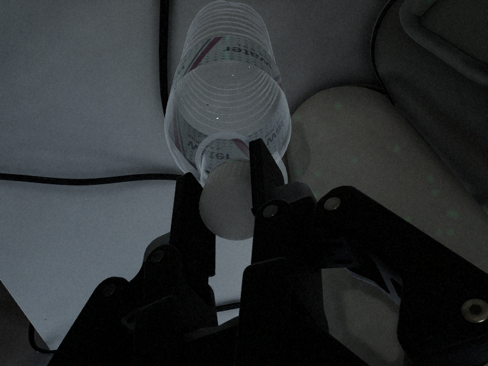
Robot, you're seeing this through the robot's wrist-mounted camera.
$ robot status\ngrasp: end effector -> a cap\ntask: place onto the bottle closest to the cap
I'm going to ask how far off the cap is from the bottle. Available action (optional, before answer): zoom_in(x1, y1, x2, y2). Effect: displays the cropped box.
zoom_in(160, 100, 310, 250)
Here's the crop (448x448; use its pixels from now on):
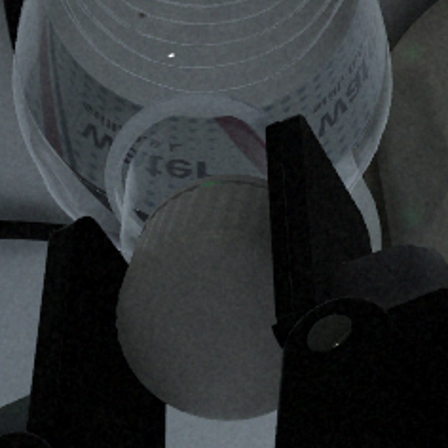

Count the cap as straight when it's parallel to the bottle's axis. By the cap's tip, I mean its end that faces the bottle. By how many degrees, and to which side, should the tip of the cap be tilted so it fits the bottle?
7° to the left

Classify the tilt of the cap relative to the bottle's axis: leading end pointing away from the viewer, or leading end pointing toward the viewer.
away

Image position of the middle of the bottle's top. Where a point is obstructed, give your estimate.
(200, 244)

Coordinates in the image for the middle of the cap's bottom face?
(235, 269)

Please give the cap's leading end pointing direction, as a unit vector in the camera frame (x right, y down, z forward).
[0.09, -0.41, 0.91]

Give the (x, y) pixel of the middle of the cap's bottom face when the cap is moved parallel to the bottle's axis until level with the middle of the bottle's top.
(235, 244)
